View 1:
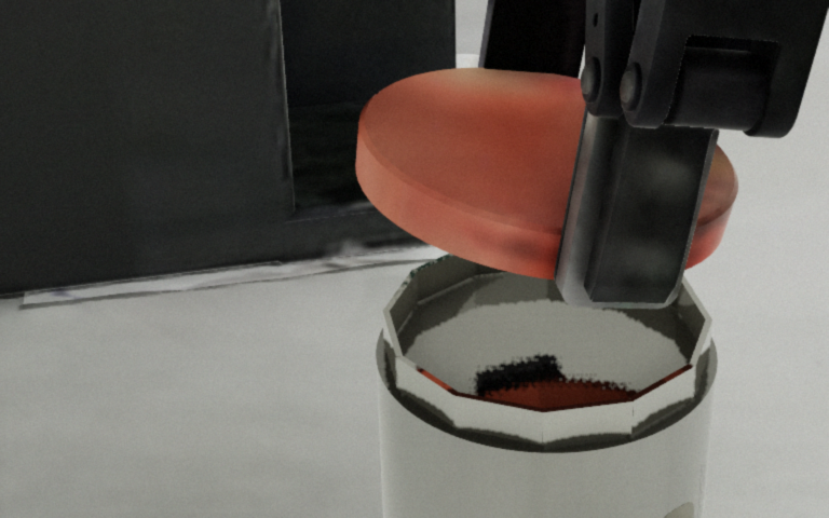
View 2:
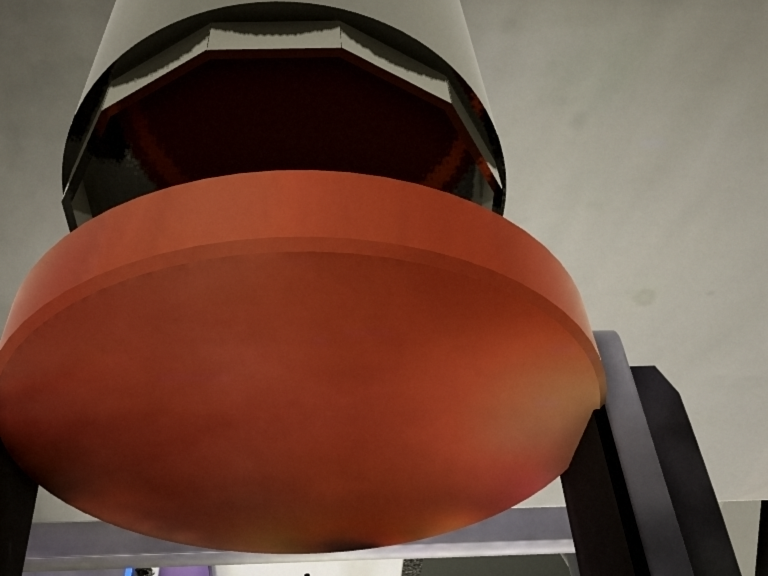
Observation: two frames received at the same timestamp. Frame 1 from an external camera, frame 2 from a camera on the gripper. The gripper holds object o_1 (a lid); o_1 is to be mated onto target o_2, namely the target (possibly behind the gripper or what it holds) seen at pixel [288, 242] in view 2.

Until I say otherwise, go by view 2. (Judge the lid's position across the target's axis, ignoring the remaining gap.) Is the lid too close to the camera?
Yes.
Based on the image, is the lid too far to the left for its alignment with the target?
No
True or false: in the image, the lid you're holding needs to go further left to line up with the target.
True
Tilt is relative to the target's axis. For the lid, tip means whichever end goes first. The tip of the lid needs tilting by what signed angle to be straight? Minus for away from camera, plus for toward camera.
-10°
